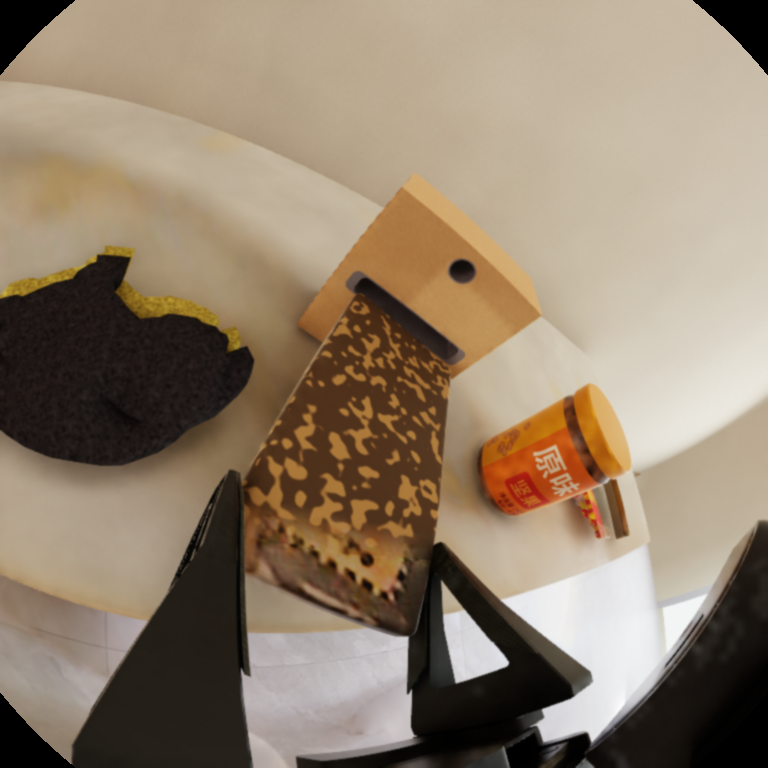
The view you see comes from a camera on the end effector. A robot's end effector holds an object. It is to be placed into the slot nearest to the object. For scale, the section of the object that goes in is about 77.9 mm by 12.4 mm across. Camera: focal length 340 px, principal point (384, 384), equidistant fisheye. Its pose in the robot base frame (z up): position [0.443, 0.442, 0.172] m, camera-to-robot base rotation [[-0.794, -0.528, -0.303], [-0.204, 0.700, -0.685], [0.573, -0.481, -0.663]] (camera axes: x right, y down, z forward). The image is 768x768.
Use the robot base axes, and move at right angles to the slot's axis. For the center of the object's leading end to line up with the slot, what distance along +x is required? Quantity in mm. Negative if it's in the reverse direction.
1.4
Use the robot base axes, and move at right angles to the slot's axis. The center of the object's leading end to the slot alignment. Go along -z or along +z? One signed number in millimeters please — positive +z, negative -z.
4.0
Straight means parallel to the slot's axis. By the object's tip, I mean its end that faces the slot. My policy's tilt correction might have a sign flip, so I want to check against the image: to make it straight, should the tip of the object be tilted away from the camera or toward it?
The tip should be tilted toward the camera.
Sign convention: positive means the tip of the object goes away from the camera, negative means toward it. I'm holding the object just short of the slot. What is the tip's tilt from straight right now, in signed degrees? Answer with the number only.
5.6
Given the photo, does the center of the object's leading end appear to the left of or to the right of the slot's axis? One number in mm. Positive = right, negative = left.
-0.5
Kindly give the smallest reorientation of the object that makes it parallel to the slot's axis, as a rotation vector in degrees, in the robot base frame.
[-5, 0, 3]
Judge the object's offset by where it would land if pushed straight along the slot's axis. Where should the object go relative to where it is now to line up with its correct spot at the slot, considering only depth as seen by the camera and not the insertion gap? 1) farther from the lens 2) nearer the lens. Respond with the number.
2
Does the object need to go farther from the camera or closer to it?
Closer to the camera, by 4.2 mm.
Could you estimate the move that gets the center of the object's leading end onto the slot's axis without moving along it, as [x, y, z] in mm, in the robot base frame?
[1.4, 0.0, 4.0]
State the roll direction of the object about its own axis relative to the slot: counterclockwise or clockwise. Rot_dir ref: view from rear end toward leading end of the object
clockwise
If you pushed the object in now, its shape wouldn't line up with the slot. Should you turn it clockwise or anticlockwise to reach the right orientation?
Turn it anticlockwise.
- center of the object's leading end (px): (403, 336)
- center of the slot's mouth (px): (408, 320)
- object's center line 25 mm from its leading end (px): (396, 360)
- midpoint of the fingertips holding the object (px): (345, 529)
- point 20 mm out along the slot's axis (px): (403, 339)
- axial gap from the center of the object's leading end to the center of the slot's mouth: 11.9 mm
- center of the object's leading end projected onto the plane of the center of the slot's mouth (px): (406, 325)
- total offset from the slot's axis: 4.2 mm
